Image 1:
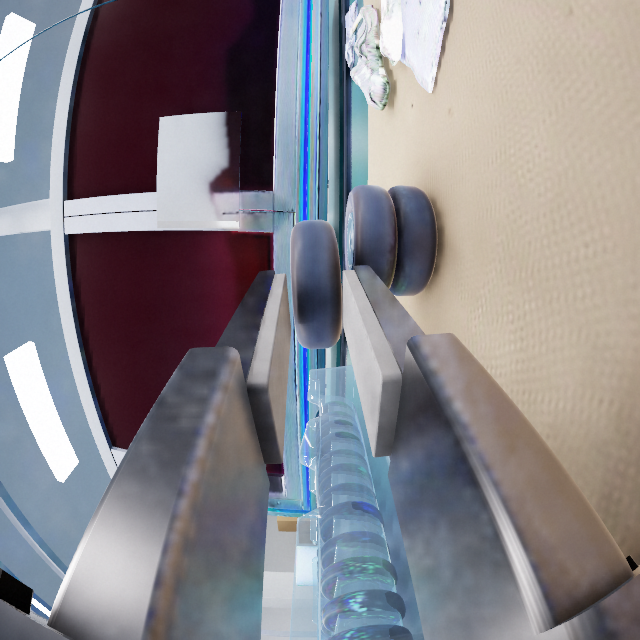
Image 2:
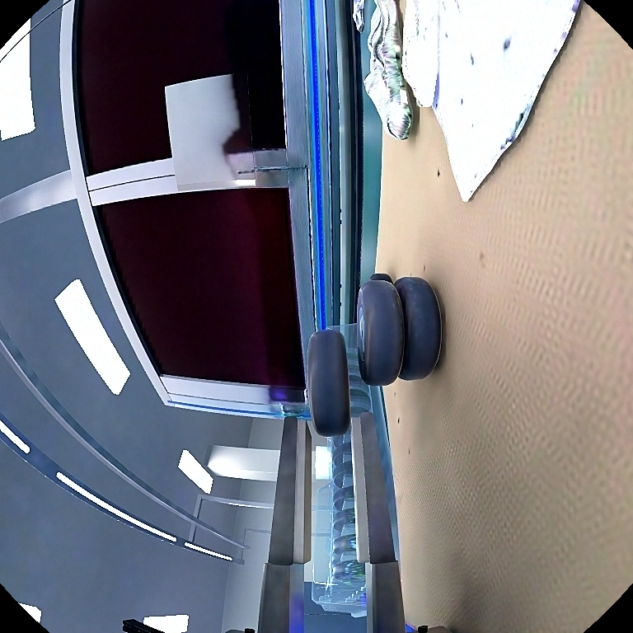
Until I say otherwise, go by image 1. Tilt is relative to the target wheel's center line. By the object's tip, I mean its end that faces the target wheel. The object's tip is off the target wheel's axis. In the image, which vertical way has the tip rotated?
Up
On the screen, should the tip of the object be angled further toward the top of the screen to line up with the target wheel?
No
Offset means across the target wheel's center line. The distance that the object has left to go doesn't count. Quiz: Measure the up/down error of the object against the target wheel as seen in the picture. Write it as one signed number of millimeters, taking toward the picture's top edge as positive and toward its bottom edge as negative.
-15 mm
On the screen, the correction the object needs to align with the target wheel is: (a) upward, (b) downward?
(a) upward
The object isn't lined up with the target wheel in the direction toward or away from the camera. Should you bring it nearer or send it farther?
Farther
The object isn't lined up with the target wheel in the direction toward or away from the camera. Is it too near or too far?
Too near
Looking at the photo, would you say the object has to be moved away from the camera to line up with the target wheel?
Yes
